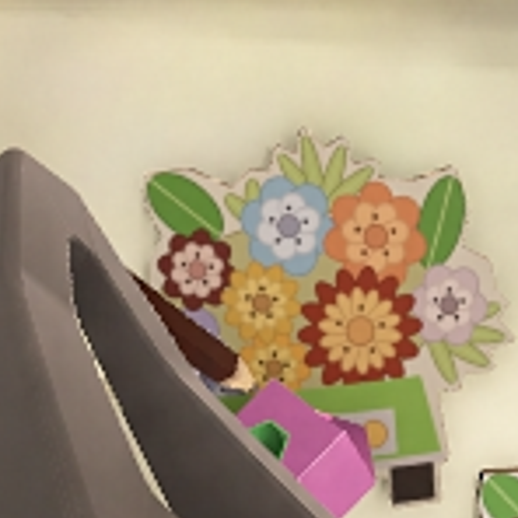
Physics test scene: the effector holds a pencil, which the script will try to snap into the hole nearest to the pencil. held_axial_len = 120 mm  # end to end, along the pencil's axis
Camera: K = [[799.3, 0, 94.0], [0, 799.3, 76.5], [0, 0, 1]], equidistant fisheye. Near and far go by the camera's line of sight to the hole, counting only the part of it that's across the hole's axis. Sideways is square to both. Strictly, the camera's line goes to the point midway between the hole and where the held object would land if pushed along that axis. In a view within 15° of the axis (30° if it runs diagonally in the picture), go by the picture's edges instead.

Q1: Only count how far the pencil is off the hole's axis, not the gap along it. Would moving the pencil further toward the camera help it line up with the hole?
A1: No
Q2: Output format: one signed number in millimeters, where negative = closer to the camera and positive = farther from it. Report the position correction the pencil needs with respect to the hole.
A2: 3.3
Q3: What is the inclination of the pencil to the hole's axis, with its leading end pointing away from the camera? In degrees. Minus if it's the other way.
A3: 2
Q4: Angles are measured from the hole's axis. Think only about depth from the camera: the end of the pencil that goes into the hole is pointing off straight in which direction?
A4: Away from the camera
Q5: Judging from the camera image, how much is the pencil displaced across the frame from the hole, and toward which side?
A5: 6.5 mm toward the right
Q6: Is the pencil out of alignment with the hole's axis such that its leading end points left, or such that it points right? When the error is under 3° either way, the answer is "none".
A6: right
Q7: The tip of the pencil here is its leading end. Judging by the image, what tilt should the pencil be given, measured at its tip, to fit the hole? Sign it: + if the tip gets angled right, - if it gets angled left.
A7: -10°
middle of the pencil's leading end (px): [258, 391]
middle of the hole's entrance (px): [261, 446]
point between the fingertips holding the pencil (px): [11, 188]
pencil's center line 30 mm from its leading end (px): [177, 331]
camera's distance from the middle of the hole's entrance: 18.1 cm
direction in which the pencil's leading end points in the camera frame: [0.60, 0.61, 0.52]
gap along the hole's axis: 22.0 mm
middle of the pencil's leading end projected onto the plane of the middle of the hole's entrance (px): [293, 438]
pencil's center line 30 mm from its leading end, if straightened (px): [198, 307]
